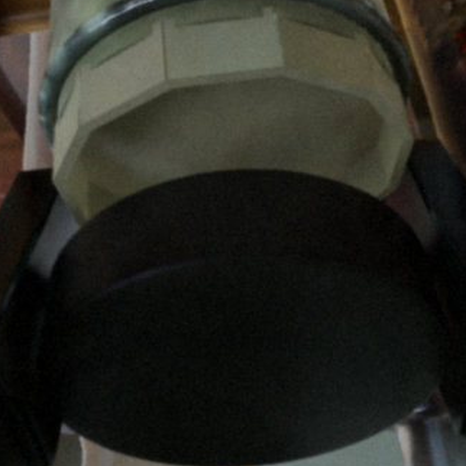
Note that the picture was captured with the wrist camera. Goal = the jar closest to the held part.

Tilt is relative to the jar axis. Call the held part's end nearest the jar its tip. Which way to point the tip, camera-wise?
Toward the camera.
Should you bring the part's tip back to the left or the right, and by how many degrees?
The left, 2°
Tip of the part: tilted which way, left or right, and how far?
2° to the right
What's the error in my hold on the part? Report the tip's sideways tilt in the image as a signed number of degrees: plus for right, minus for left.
2°
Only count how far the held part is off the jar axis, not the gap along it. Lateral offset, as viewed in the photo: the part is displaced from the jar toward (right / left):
Left
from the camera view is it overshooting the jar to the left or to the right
to the left
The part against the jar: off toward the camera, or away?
away
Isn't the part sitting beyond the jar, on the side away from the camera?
Yes
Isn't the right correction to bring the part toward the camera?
Yes
